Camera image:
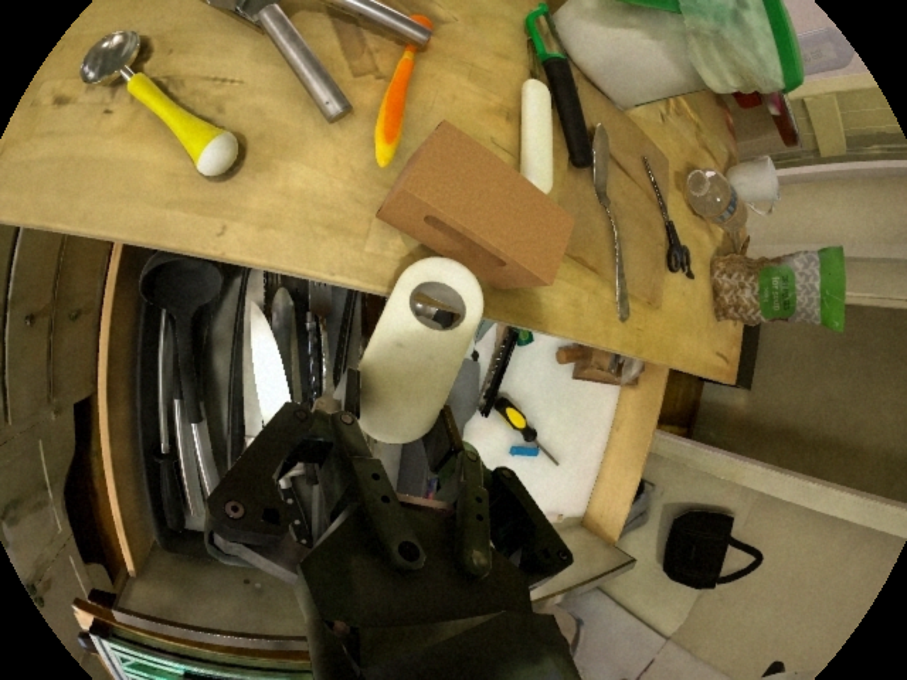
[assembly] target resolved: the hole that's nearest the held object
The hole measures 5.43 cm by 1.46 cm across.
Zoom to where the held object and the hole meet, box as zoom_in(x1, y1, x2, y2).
zoom_in(250, 160, 640, 550)
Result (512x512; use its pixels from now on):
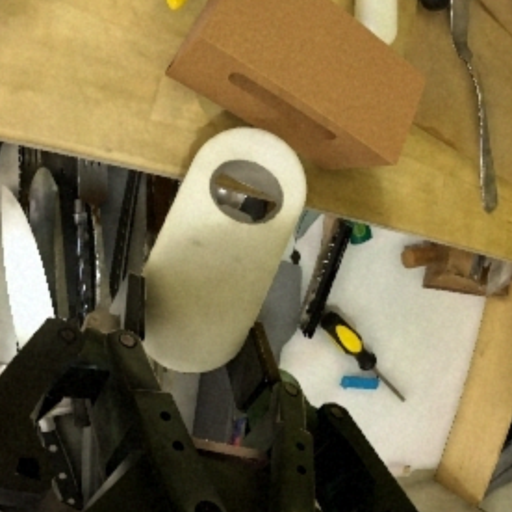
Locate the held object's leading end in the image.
(271, 134)
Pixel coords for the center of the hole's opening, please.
(283, 108)
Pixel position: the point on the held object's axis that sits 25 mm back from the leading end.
(247, 187)
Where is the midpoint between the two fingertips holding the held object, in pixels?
(187, 311)
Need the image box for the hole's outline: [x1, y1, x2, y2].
[228, 73, 336, 139]
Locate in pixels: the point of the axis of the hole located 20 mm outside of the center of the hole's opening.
(264, 149)
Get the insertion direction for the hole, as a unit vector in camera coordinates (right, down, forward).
[0.40, -0.91, 0.10]
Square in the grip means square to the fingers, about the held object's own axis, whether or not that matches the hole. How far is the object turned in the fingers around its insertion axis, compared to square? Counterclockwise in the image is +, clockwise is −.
13°
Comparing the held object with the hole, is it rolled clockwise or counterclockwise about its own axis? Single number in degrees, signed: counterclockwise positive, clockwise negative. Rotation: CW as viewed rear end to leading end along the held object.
14
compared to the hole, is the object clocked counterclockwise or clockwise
counterclockwise
